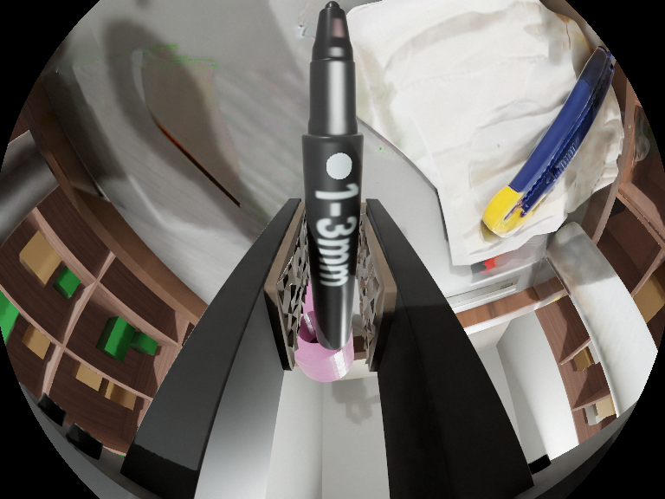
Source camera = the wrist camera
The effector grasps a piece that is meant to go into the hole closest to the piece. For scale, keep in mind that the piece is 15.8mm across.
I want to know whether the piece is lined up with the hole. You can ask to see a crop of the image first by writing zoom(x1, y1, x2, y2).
zoom(260, 240, 440, 420)
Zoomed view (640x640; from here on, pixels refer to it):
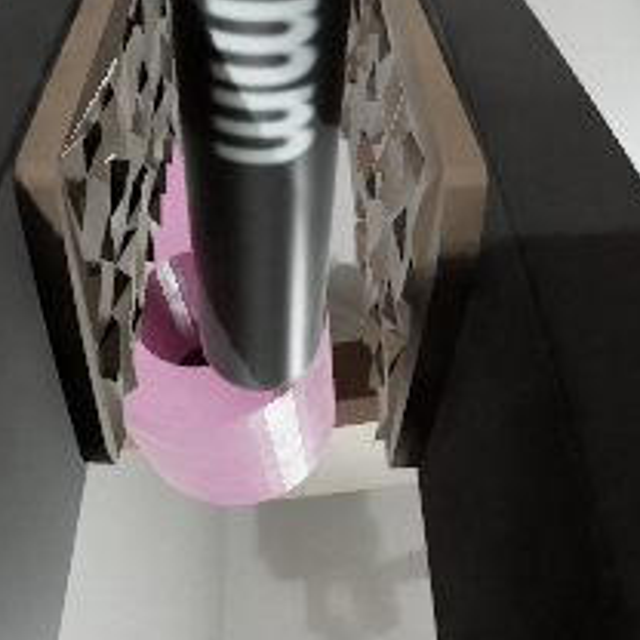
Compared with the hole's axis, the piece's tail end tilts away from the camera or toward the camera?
away
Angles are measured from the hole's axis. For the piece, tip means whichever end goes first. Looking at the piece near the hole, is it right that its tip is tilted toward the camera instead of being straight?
Yes
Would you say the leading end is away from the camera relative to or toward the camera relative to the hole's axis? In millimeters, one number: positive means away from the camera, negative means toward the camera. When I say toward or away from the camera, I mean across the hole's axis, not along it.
-9.9
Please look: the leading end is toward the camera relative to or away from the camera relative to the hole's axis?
toward
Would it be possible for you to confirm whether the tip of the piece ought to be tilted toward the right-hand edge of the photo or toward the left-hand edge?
It ought to be tilted toward the right-hand edge.
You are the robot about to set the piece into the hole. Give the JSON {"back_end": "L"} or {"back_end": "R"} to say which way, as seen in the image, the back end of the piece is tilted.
{"back_end": "R"}
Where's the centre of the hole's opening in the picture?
(197,306)
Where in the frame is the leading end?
(260,346)
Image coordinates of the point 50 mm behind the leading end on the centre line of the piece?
(260,48)
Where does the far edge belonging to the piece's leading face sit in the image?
(245,302)
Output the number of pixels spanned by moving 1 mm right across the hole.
7.0
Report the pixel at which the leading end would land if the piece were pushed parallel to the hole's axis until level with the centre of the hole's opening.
(262,352)
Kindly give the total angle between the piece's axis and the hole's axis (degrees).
8.7°
